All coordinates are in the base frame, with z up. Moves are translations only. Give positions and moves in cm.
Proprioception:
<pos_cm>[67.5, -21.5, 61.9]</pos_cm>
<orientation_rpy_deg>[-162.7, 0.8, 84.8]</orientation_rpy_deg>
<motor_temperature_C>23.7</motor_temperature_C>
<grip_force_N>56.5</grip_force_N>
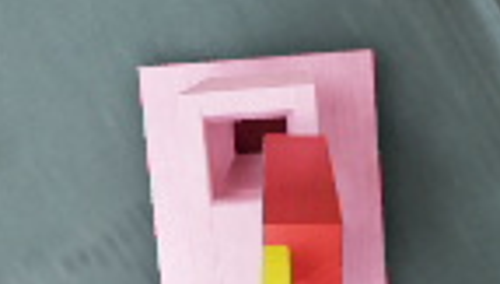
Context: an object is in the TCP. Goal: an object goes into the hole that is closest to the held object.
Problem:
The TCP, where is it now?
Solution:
[67.5, -21.5, 61.9]
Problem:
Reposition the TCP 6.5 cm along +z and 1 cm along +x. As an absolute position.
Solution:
[68.5, -21.5, 68.4]
